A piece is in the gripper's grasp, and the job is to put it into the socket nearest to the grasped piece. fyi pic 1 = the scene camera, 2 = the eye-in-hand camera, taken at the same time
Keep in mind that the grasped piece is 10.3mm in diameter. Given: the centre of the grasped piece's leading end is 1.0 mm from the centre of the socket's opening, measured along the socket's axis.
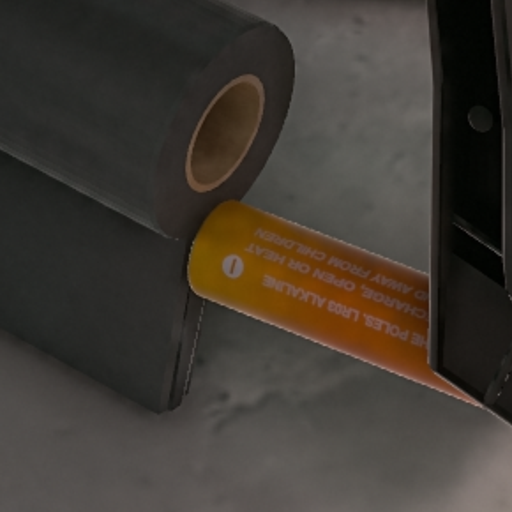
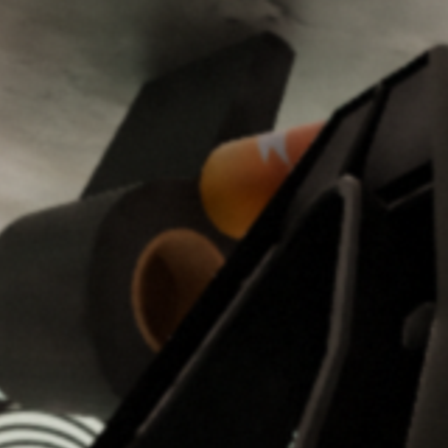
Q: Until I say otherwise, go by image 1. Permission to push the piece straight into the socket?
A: Not yet. Swing the piece's rear end 6° toward the bottom of the picture, pivoting on its leading end. Shift the piece 10.6 mm toward the top of the picture and 7.0 mm to the near side. Then slide it straight in.
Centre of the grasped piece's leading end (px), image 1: (211, 245)
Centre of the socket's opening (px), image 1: (225, 133)
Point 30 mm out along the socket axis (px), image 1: (475, 262)
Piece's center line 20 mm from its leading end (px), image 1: (381, 311)
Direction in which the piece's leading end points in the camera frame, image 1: [-0.89, -0.32, 0.33]
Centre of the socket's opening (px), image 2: (184, 294)
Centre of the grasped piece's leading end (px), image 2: (236, 189)
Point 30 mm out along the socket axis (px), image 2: (383, 278)
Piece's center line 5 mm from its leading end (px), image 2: (259, 186)
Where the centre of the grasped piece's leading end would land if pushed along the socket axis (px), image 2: (231, 191)
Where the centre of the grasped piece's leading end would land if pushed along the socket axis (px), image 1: (202, 241)
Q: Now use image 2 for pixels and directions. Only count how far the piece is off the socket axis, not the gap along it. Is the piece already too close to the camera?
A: No
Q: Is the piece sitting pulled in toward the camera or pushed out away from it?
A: Pushed out away from the camera, 8.5 mm.
